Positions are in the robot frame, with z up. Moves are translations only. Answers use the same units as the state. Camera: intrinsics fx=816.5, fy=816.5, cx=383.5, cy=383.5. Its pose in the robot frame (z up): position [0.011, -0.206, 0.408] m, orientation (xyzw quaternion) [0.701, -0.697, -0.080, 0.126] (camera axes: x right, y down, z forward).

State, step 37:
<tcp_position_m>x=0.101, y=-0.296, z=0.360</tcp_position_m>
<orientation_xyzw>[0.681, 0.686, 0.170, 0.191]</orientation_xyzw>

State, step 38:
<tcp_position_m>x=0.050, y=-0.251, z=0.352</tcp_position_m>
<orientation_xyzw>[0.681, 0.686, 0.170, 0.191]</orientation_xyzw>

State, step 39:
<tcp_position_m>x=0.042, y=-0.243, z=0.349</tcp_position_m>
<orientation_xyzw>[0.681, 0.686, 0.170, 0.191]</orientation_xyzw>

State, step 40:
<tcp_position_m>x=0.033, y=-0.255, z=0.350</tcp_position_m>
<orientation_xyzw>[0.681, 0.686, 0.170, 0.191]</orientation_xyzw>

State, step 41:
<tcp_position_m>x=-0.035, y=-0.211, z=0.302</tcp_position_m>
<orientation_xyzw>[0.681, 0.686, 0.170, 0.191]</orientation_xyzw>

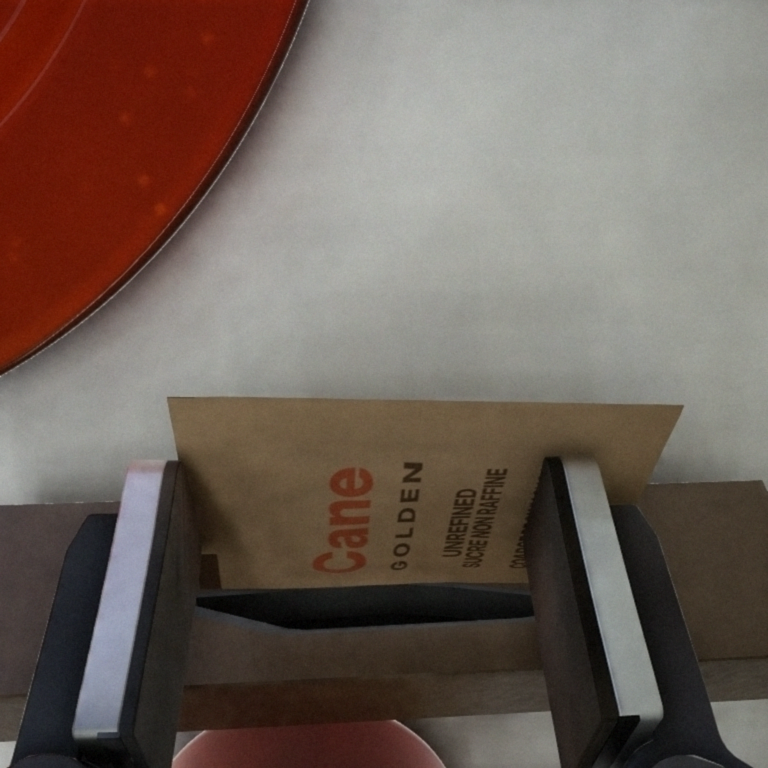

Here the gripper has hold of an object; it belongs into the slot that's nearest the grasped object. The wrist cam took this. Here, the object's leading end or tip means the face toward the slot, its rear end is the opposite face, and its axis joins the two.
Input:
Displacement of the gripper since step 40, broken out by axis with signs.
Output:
x=-0.068, y=0.044, z=-0.048

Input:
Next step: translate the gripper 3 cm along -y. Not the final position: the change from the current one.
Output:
x=0.000, y=-0.030, z=0.000

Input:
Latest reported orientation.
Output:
[0.681, 0.686, 0.170, 0.191]
